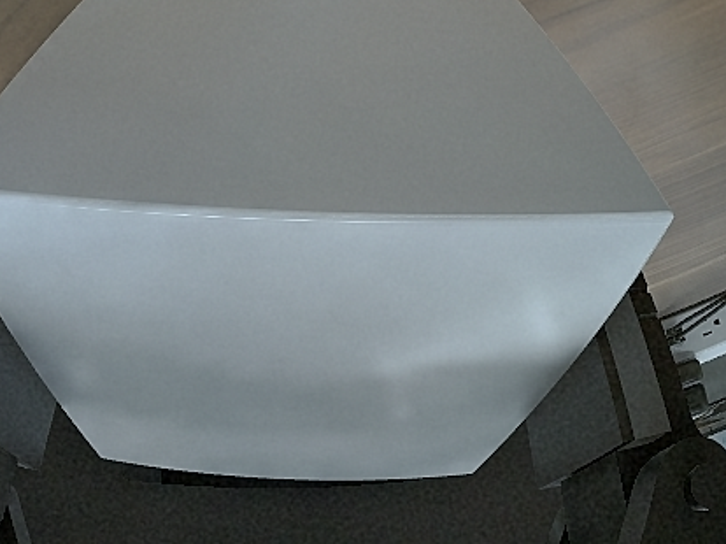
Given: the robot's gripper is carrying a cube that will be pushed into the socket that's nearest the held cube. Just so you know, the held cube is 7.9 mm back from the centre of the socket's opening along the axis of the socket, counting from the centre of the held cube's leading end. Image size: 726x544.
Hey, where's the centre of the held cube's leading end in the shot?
(293, 326)

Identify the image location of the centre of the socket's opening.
(288, 337)

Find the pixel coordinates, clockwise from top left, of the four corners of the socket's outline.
(156, 211), (416, 208), (456, 475), (123, 479)

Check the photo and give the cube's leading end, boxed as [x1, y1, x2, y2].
[100, 206, 473, 474]

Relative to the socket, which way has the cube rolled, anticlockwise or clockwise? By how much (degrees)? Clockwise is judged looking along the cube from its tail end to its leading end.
3° clockwise

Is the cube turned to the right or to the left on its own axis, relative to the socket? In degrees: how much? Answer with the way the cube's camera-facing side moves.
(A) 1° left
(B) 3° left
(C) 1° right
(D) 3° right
B

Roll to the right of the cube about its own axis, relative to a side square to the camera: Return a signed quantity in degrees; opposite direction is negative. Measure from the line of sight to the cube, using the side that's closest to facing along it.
1

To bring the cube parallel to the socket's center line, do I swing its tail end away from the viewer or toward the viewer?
Toward

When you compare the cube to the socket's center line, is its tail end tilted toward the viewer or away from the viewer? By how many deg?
11° away
